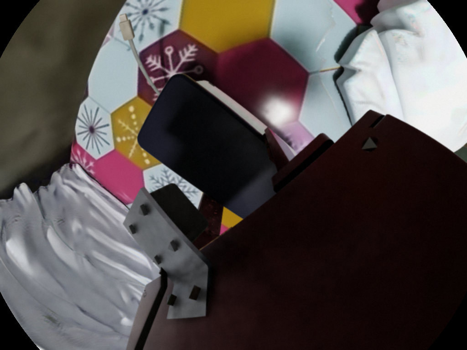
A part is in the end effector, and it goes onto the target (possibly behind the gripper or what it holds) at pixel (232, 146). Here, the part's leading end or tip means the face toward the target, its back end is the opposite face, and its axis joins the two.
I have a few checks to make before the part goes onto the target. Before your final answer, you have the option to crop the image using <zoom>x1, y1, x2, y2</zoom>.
<zoom>90, 30, 370, 310</zoom>
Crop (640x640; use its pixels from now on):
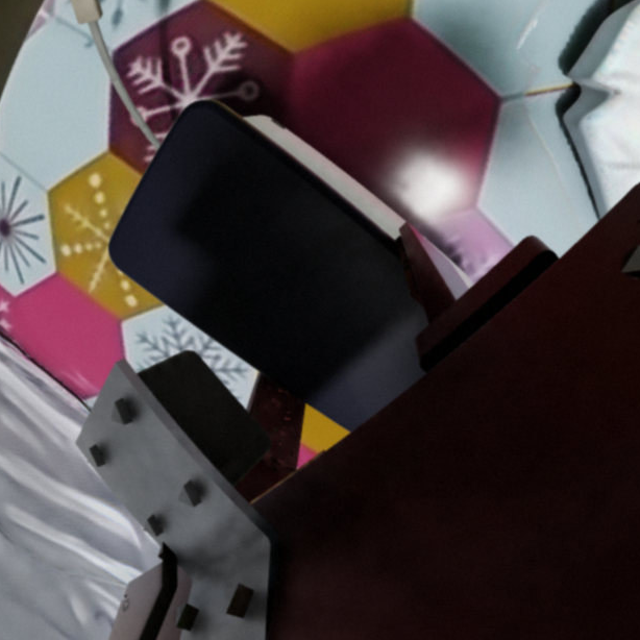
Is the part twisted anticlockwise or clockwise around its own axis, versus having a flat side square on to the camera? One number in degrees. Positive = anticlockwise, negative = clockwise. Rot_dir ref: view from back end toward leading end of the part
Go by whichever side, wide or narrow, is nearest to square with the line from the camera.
-26
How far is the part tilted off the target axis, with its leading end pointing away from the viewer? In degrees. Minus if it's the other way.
1
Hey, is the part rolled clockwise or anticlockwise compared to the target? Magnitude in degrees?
Clockwise, 2 degrees
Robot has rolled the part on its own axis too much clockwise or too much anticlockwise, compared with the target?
clockwise
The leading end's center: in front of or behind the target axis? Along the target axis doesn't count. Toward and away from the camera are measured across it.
In front
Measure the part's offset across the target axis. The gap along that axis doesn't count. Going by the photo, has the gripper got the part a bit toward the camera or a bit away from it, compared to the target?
A bit toward the camera, 3.0 mm.
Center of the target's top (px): [326, 265]
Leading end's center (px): [313, 299]
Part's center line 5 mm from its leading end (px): [312, 305]
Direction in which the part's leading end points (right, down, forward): [0.08, -0.51, 0.86]
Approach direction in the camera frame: [0.11, -0.52, 0.85]
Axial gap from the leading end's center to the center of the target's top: 40.0 mm
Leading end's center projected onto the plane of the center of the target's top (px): [326, 258]
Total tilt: 2 degrees
